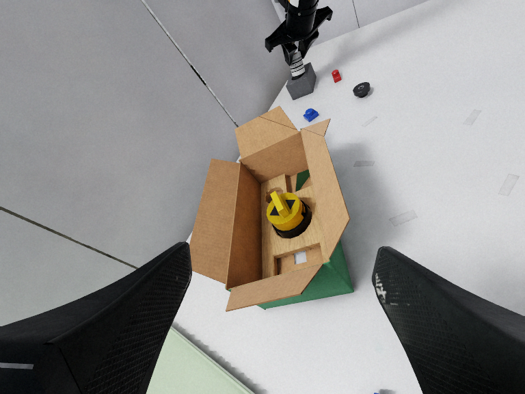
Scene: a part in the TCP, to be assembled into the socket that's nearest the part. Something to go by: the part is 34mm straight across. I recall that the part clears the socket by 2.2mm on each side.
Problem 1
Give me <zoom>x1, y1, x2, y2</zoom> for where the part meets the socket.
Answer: <zoom>250, 20, 350, 120</zoom>
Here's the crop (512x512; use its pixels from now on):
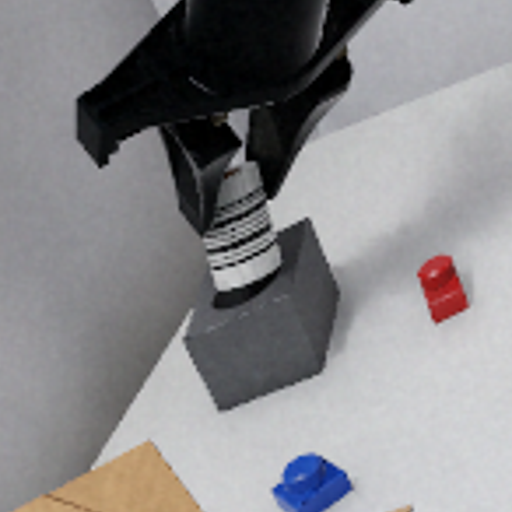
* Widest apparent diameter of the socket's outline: 80 px
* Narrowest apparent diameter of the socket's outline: 29 px
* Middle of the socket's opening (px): [246, 284]
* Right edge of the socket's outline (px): [280, 263]
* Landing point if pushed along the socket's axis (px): [253, 283]
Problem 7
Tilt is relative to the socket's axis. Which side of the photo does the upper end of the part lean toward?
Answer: The right.
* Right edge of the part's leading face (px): [281, 260]
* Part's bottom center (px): [249, 274]
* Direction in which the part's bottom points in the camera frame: [0.37, 0.73, 0.58]
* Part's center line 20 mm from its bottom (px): [237, 233]
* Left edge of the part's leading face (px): [216, 288]
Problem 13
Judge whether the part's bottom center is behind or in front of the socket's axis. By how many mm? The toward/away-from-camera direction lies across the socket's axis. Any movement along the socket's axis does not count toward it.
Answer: Unclear from this view: probably between 7.0 mm in front and 13.0 mm behind. A closer look or another angle would help.
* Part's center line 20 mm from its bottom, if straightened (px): [232, 238]
